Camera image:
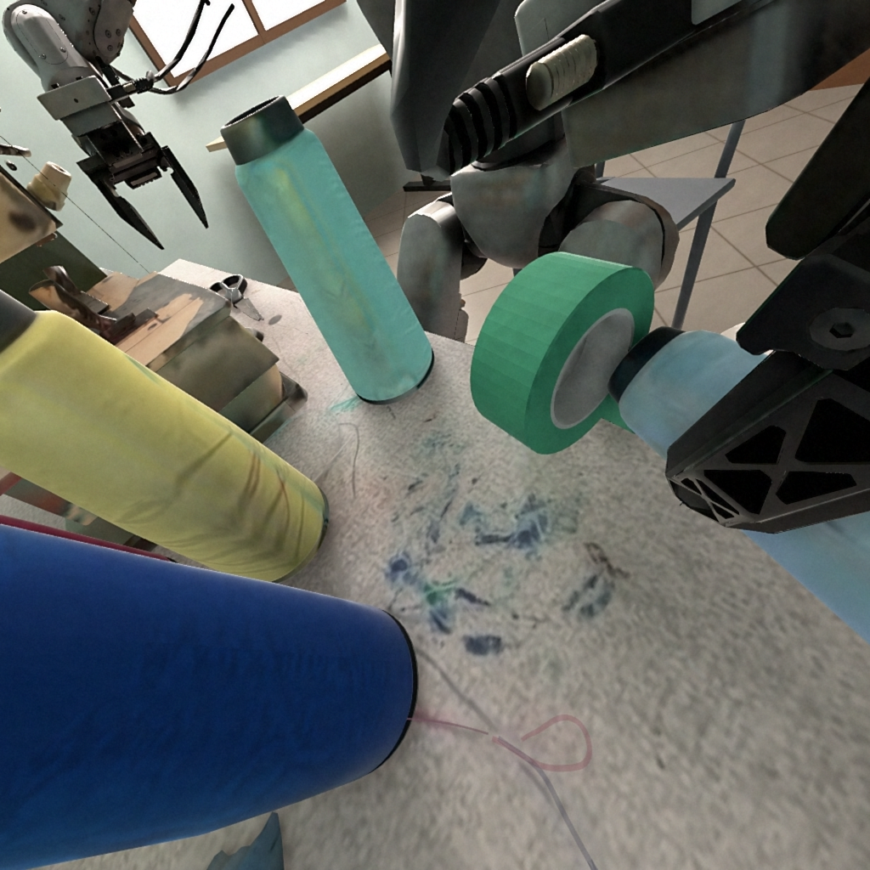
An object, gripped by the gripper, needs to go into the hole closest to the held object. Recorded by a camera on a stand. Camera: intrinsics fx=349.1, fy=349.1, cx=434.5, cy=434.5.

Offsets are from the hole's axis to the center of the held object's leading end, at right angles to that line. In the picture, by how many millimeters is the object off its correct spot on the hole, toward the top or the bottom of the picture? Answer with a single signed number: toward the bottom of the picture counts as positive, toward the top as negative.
-9 mm
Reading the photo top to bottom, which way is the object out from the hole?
Toward the top
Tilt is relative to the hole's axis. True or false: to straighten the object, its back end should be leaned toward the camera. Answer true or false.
true
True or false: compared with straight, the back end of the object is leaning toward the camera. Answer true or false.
false
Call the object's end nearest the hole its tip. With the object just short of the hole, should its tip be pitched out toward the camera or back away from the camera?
Back away from the camera
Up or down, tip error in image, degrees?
Up 12°
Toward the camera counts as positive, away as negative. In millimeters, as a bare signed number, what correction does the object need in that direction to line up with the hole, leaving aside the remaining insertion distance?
19
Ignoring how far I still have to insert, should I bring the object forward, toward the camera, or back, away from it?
I should bring it forward.
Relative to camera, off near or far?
Far
